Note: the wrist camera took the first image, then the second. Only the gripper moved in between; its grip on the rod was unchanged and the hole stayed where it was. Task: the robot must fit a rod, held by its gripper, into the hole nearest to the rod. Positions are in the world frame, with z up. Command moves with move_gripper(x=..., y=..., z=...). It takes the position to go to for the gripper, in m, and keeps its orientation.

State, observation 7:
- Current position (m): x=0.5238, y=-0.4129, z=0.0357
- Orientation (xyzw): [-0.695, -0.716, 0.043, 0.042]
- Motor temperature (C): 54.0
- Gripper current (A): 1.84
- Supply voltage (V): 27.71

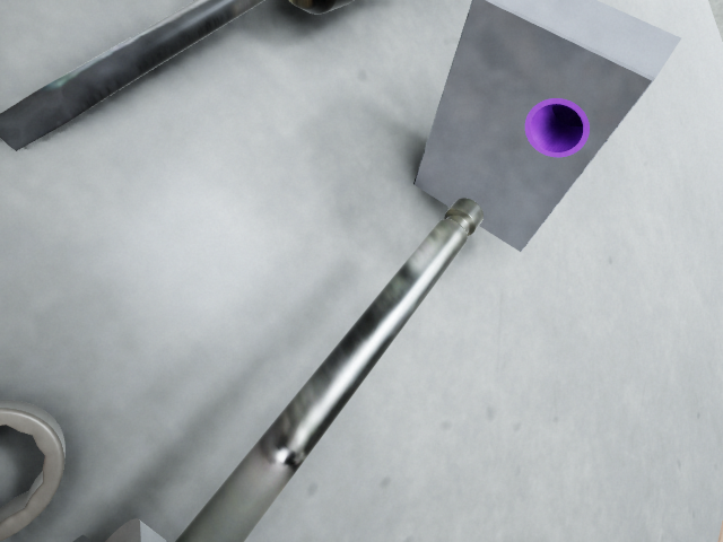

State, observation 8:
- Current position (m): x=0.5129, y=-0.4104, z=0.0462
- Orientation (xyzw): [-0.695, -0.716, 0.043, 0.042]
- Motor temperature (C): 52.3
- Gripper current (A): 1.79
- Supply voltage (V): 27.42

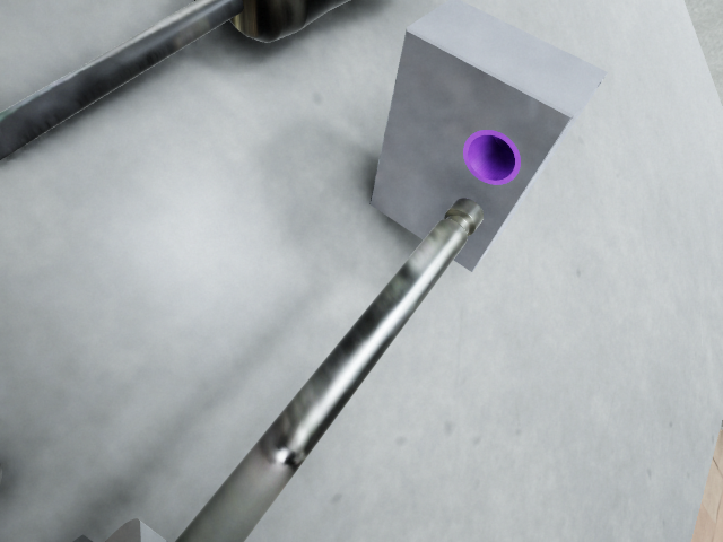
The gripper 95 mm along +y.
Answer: move_gripper(x=0.5129, y=-0.3154, z=0.0462)
